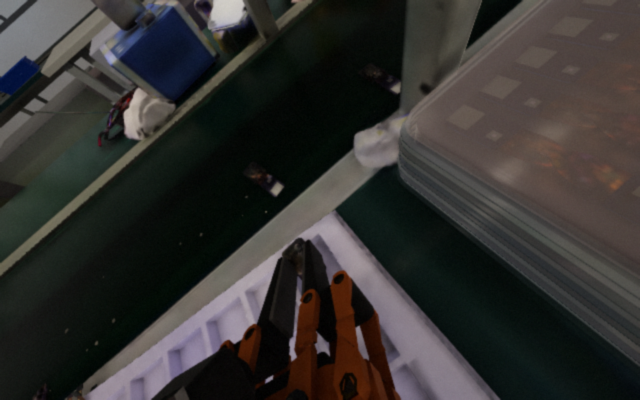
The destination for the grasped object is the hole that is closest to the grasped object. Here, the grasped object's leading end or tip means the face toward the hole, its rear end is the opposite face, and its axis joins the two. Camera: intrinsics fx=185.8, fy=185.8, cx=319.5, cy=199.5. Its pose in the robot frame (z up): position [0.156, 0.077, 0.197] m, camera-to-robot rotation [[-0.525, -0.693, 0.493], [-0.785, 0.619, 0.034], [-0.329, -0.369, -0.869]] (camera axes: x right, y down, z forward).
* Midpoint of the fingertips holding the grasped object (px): [300, 259]
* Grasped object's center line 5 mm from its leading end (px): [302, 262]
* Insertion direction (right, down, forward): [0.33, 0.37, 0.87]
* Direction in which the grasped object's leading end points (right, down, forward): [0.16, 0.06, 0.99]
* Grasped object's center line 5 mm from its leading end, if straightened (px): [301, 260]
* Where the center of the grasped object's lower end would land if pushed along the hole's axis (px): [309, 262]

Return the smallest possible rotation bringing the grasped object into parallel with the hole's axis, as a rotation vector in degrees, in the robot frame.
[3, 21, 0]

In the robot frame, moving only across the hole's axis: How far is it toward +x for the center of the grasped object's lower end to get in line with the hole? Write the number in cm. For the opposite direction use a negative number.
-0.97

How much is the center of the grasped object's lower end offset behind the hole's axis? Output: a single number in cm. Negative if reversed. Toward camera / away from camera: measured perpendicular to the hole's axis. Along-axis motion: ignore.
+0.72

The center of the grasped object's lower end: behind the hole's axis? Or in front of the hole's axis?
Behind

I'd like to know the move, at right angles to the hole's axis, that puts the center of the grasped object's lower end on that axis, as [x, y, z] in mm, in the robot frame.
[-9.7, -0.7, 0.0]

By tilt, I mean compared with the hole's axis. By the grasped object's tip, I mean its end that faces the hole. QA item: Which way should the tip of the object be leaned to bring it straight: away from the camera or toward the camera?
The tip should be leaned 12.6° toward the camera.

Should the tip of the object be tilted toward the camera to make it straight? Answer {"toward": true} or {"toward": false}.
{"toward": true}

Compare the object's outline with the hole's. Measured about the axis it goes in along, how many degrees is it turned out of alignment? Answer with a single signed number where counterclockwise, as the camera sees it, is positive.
+4.0 degrees

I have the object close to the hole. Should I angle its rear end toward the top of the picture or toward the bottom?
Top

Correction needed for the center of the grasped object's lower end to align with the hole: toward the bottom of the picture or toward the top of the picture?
Down

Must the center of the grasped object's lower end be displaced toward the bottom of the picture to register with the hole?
Yes
